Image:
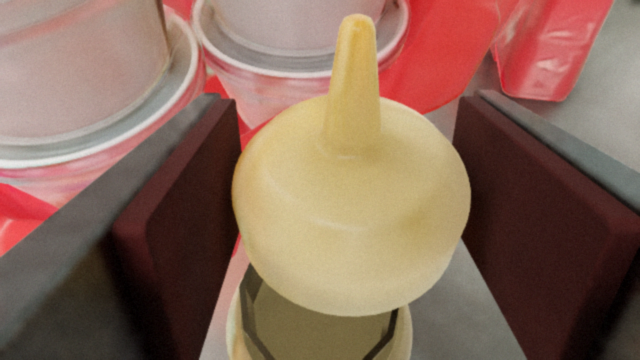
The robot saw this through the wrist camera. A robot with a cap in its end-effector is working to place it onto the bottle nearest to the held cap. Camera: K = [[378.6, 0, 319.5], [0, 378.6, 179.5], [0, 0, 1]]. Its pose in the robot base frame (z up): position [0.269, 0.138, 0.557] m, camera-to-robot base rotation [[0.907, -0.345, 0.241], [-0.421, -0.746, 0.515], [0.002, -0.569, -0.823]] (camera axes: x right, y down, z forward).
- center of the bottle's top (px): (319,290)
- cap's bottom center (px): (347,217)
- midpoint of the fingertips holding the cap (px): (345,154)
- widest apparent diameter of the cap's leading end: 212 px
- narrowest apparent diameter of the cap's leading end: 172 px
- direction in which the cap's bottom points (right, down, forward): [0.02, 0.67, 0.74]
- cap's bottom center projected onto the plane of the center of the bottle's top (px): (342,251)

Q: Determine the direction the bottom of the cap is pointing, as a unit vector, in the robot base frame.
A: [-0.03, -0.13, -0.99]

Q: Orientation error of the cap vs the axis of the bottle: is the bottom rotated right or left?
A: right

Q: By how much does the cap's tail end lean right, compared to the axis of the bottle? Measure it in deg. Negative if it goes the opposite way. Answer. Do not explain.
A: -2

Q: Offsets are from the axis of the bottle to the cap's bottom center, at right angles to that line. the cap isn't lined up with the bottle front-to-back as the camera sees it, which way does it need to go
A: forward, toward the camera

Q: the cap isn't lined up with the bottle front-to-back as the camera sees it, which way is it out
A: back, away from the camera

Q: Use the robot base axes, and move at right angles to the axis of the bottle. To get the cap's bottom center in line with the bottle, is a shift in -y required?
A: yes

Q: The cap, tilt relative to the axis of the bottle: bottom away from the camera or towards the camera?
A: towards

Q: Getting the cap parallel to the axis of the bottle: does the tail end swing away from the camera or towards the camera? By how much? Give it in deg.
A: towards, 7°

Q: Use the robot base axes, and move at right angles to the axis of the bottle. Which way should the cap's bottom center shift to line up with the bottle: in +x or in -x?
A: -x

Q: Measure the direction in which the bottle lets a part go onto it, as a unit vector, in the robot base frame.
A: [0.00, 0.00, -1.00]
